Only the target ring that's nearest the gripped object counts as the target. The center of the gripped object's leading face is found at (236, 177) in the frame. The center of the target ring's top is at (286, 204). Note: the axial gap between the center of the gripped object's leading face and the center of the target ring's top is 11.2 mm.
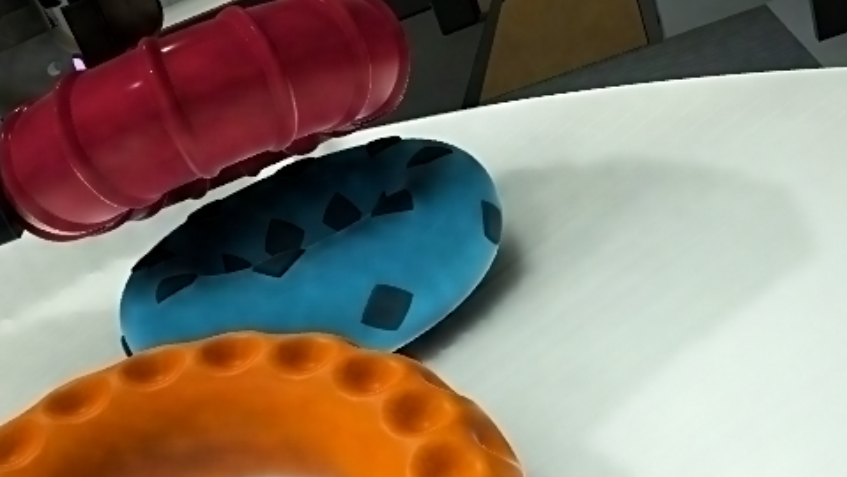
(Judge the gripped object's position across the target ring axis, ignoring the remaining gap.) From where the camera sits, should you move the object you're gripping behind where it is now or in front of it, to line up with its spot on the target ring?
Behind
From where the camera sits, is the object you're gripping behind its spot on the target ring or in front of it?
In front
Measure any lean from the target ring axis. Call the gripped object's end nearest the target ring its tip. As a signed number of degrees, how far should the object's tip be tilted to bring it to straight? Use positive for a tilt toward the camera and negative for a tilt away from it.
-15.4°
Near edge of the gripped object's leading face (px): (229, 167)
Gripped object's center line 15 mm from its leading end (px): (207, 113)
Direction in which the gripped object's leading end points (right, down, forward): [0.37, 0.89, 0.27]
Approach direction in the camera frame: [0.32, 0.80, 0.51]
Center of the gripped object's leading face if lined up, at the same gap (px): (266, 160)
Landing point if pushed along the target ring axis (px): (257, 220)
